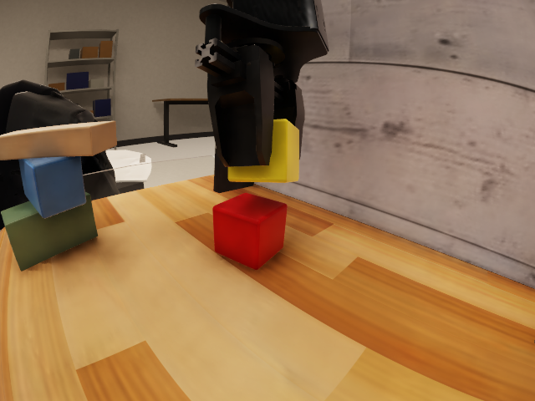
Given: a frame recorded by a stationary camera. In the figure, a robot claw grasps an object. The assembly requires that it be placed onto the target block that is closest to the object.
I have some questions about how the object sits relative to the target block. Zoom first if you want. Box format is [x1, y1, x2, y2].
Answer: [180, 120, 330, 270]
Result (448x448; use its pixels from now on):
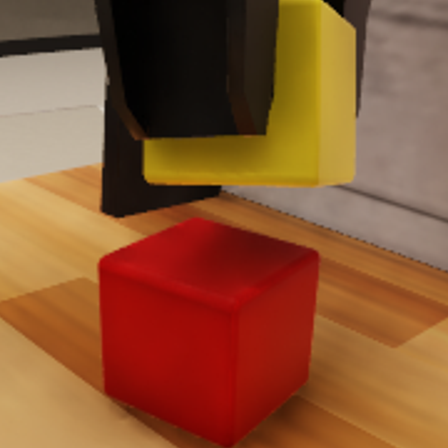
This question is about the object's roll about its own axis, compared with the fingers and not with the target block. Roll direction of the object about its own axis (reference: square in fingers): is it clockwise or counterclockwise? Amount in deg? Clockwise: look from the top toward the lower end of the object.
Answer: counterclockwise, 6.2°
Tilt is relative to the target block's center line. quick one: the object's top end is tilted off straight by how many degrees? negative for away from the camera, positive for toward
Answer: -14.7°
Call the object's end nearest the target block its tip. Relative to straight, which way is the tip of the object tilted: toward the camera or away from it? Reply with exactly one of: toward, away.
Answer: toward
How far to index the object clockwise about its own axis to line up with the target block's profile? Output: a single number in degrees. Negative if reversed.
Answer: 12.8
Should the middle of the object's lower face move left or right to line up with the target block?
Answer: left
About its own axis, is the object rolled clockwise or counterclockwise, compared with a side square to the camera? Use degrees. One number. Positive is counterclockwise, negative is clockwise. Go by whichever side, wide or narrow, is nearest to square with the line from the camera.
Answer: -18.5
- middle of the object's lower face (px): [256, 182]
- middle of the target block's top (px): [212, 251]
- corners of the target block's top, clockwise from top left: [94, 255], [194, 213], [324, 248], [235, 303]
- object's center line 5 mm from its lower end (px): [256, 154]
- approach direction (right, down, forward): [-0.06, 0.93, 0.35]
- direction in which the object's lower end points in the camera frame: [-0.01, 0.99, 0.11]
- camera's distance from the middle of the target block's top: 13.5 cm
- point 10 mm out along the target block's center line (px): [214, 197]
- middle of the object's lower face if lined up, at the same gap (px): [215, 183]
